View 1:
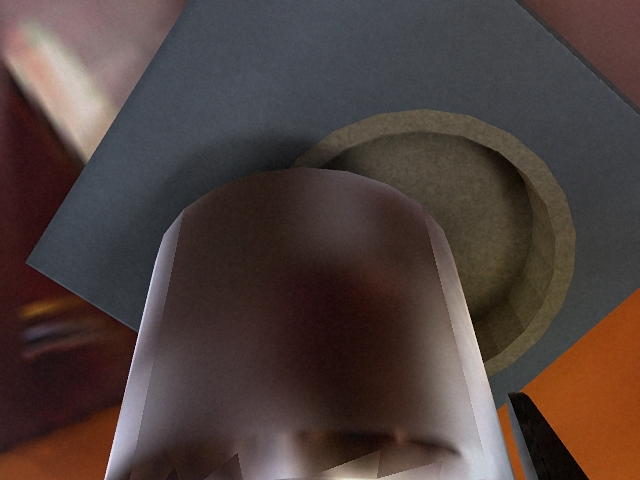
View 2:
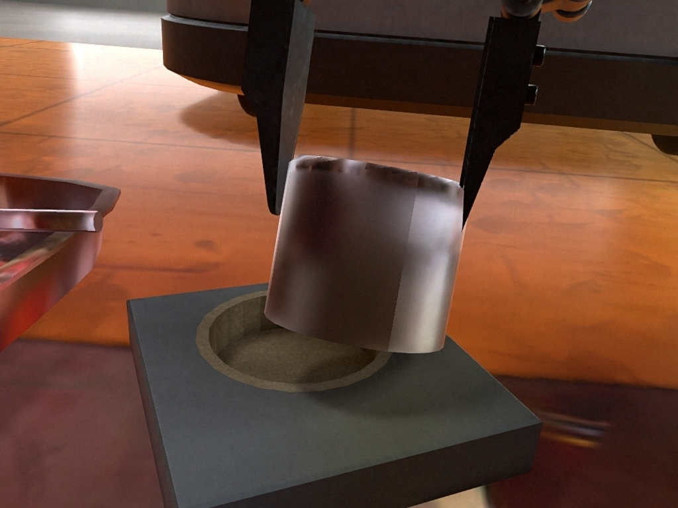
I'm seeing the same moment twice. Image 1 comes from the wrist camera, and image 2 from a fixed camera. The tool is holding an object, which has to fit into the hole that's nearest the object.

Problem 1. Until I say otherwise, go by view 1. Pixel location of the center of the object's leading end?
[305, 285]
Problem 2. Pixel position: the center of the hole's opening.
[412, 268]
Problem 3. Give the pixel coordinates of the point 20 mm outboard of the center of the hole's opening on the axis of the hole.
[426, 323]
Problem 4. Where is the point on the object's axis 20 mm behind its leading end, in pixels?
[307, 382]
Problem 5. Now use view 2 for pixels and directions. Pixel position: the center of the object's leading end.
[353, 327]
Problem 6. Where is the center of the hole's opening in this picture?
[296, 332]
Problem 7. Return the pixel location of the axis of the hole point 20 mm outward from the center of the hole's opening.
[298, 275]
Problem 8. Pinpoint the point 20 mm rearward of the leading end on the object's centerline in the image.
[365, 260]
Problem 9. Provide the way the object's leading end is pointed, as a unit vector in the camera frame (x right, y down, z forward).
[-0.18, 0.98, 0.07]
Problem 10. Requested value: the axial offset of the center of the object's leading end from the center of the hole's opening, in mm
9
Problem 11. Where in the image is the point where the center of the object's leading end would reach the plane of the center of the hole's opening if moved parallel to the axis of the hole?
[351, 354]
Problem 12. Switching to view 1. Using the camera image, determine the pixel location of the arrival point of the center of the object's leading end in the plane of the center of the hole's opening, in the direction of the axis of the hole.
[308, 263]
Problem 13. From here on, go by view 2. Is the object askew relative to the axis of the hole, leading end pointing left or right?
Left
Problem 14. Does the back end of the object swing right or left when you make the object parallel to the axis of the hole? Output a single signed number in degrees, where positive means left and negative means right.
6
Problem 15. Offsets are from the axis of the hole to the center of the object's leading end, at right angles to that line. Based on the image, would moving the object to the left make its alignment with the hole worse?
No
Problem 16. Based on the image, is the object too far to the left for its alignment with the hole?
No
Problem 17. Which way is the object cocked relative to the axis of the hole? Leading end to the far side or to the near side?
Near side
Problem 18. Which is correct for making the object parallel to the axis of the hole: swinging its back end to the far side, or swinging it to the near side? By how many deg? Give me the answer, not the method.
19° to the near side
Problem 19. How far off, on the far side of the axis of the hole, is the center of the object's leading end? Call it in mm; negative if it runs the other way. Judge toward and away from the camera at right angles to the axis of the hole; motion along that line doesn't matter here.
-11
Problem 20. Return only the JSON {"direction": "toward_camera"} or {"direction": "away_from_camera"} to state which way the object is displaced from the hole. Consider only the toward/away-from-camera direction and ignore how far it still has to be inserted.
{"direction": "toward_camera"}
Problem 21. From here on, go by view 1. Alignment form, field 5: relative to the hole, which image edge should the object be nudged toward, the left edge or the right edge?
Right edge
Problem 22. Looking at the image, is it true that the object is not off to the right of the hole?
Yes
